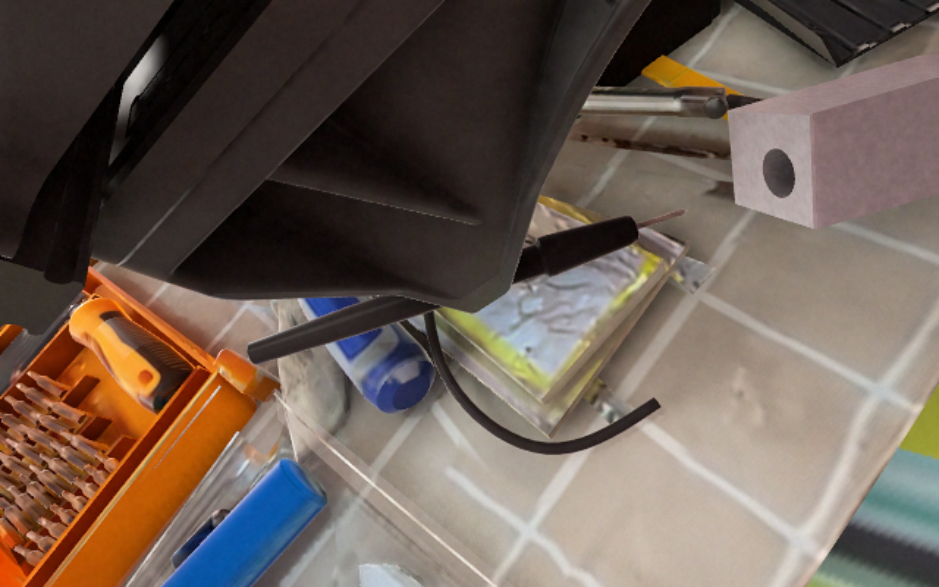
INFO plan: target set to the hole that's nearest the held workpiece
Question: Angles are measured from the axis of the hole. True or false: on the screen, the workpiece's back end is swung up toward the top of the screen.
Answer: False
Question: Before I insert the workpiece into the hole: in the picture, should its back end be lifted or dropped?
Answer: Lifted
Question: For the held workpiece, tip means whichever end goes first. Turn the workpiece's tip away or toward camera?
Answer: away
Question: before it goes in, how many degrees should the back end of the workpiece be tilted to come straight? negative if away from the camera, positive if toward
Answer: +4°
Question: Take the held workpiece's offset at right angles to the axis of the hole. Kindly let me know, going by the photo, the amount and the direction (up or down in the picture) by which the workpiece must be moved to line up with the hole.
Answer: Up, 2.3 mm
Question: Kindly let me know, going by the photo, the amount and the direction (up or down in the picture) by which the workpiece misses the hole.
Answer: Down, 2.3 mm
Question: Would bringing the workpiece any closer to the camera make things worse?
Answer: No
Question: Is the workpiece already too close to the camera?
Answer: No
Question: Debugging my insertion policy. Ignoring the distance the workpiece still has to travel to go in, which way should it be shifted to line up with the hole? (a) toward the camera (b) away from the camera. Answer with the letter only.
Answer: a
